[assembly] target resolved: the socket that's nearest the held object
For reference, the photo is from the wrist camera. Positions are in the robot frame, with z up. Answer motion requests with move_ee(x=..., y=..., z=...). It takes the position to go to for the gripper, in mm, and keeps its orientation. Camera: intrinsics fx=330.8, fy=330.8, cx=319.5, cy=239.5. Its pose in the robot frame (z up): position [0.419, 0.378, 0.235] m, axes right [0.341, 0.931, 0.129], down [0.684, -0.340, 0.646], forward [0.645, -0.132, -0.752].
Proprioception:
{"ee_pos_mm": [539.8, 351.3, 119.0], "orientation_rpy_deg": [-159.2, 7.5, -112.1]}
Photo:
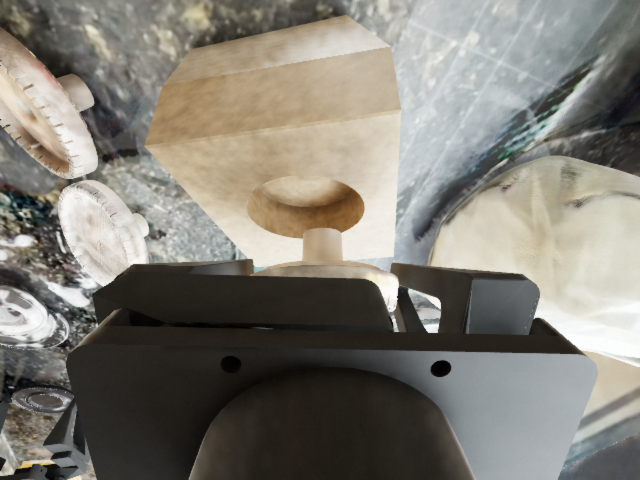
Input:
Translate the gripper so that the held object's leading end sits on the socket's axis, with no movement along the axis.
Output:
move_ee(x=537.8, y=343.1, z=117.6)
